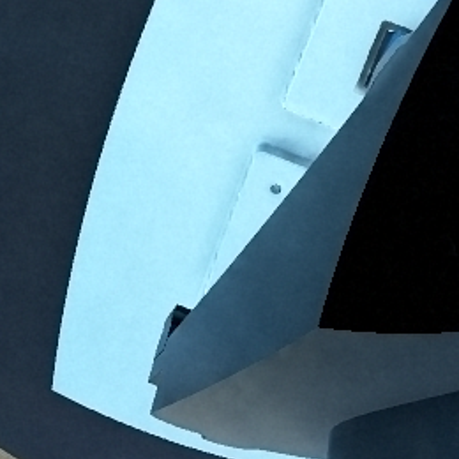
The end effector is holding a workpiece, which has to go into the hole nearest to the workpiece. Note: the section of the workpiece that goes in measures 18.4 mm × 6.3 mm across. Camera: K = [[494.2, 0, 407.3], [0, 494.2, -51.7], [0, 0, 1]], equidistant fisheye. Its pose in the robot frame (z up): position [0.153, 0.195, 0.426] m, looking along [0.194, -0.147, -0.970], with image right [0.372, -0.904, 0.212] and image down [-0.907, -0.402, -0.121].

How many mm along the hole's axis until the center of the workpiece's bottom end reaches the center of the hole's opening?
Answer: Hard to tell when looking along the axis: roughly 0 to 5 mm. A side view would settle it.
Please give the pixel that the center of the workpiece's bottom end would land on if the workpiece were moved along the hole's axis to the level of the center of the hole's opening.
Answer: [387, 63]
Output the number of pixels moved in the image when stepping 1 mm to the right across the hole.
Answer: 3.2
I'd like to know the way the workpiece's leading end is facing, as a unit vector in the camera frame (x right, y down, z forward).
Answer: [-0.27, 0.05, 0.96]
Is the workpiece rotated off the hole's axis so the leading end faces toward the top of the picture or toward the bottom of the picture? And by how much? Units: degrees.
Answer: Hard to tell from this view: probably between 18 deg up and 17 deg down. A closer look or another angle would help.
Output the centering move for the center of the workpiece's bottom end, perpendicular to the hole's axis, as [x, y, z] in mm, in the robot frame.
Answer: [0.0, 0.5, 0.0]
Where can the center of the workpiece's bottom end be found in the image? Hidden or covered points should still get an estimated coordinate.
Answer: [388, 63]
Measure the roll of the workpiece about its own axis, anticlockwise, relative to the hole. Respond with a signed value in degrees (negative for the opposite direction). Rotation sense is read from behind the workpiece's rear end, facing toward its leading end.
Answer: -3
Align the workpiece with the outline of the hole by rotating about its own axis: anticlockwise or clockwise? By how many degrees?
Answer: 3 deg anticlockwise
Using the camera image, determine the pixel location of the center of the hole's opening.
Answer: [386, 62]
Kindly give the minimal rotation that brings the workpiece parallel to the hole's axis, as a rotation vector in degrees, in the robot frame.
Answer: [-5, 2, 0]
